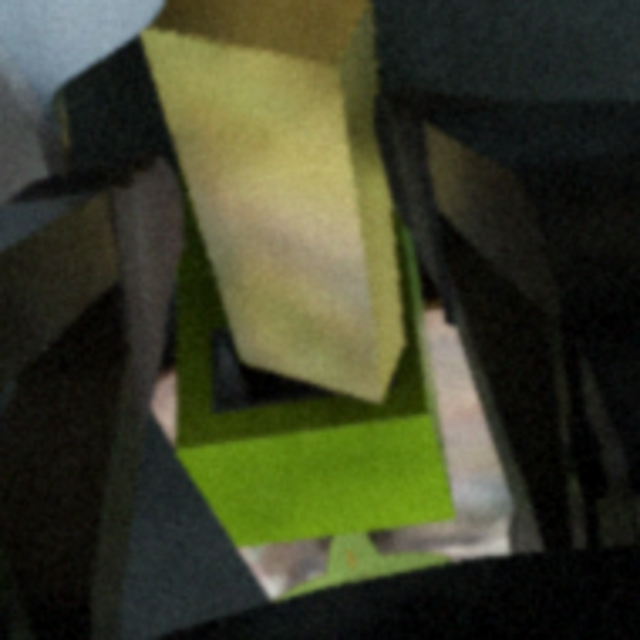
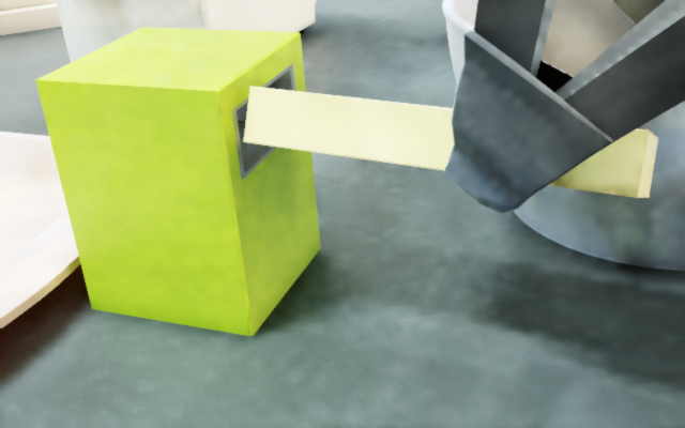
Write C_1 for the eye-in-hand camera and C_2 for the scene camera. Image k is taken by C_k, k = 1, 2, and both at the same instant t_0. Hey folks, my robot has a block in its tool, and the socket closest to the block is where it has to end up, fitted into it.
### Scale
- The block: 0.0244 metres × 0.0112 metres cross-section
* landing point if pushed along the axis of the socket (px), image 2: (259, 117)
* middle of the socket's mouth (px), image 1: (300, 357)
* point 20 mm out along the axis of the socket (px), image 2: (353, 125)
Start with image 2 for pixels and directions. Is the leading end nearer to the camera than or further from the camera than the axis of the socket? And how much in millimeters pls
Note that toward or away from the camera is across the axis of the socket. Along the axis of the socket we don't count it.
nearer, 5 mm
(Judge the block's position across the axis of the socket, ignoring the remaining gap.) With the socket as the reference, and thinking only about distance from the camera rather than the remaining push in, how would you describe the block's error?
Closer to the camera than the target
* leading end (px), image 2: (273, 118)
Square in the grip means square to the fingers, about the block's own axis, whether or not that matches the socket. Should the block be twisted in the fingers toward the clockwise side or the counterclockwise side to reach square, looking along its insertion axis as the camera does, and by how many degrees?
the counterclockwise side, 28 degrees
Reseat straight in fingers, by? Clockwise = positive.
-28°
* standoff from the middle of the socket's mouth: 3 mm
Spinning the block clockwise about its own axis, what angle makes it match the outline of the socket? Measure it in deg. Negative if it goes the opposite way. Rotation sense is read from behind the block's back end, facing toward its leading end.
-25
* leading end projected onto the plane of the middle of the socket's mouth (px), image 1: (326, 364)
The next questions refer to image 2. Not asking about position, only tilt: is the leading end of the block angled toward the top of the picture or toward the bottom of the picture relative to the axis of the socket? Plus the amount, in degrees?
up, 3 degrees
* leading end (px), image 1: (322, 354)
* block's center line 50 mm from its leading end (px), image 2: (503, 147)
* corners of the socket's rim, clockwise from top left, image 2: (236, 111), (290, 69), (295, 126), (244, 173)
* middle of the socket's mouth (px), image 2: (268, 119)
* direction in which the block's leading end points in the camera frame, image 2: [-0.90, -0.16, 0.40]
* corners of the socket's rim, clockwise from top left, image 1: (220, 332), (377, 308), (386, 384), (221, 408)
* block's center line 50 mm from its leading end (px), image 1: (283, 159)
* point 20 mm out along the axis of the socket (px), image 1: (275, 295)
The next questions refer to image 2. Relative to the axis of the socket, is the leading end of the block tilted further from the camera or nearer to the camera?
further
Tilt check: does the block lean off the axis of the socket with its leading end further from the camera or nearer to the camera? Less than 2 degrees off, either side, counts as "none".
further
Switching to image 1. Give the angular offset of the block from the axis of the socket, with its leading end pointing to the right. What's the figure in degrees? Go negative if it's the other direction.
-5
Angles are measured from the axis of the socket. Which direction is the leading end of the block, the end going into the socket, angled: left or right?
left
